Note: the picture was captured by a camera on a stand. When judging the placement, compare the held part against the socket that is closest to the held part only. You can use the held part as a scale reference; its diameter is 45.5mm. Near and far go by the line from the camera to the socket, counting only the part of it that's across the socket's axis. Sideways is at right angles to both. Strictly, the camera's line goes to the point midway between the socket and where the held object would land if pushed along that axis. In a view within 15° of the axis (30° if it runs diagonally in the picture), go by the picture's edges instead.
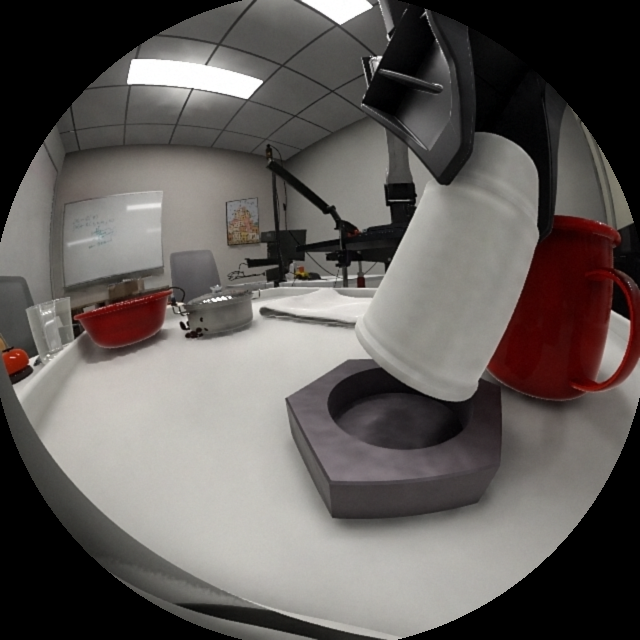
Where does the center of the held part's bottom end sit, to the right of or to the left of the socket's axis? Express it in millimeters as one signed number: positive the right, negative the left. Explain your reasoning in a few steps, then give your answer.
Leading end at (417, 353), socket at (401, 397)
Gap along the axis ≈ 14.9 mm
Pushed straight in, it lands at (414, 392)
Its miss has a component of 12.1 px to the right
Scale that way ≈ 2.82 px/mm
Offset = 12.1 / 2.82 = 4.3 mm
=> 4.3
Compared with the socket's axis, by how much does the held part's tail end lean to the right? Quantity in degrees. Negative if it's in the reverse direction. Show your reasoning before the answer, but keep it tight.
Leading end at (417, 353)
50 mm back along its center line: (482, 210)
If it were straight, that would be at (412, 195)
The difference has a component of 67.9 px to the right
At about 3.15 px/mm, that's 67.9 / 3.15 = 21.6 mm
Its tail end leans asin(21.6 / 50) = 26° that way, so its leading end points to the left
=> 26
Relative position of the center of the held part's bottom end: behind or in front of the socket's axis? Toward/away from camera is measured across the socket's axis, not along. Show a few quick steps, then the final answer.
Leading end at (417, 353), socket at (401, 397)
Gap along the axis ≈ 14.9 mm
Pushed straight in, it lands at (414, 392)
Its miss has a component of 5.2 px away from the viewer
Scale that way ≈ 1.51 px/mm
Offset = 5.2 / 1.51 = 3.4 mm
=> behind
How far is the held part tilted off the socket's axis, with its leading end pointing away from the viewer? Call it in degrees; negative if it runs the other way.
2
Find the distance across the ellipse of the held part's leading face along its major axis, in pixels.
136 px
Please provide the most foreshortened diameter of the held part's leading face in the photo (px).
52 px
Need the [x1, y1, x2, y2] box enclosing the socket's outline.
[327, 366, 473, 449]
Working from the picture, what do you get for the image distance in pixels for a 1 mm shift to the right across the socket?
2.9
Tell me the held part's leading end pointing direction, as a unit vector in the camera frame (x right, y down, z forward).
[-0.32, 0.86, 0.40]
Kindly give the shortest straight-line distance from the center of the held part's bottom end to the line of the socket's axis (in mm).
5.5 mm
